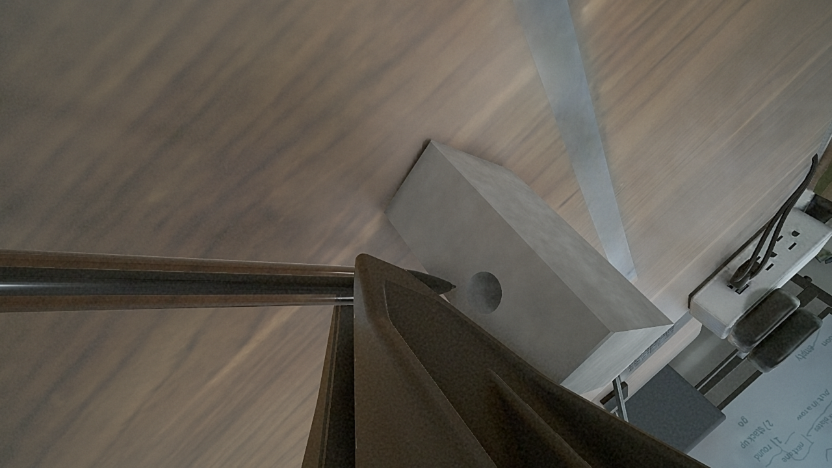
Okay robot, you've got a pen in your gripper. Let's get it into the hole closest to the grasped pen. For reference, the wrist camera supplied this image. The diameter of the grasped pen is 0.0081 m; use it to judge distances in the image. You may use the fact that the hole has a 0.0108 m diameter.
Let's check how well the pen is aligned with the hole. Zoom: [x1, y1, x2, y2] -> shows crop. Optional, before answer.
[380, 230, 540, 390]
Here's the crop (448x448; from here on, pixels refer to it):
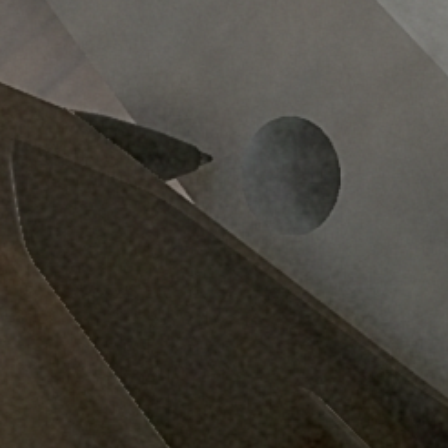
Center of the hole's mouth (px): [289, 175]
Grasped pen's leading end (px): [210, 158]
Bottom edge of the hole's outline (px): [289, 236]
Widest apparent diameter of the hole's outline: 121 px
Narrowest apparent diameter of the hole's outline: 99 px
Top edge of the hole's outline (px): [289, 115]
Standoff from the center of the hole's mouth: 0.1 cm
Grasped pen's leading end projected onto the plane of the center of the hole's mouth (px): [215, 158]
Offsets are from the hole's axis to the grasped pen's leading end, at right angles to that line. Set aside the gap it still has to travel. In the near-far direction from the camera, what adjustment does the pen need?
Move it nearer the camera.
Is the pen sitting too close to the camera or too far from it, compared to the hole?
Too far
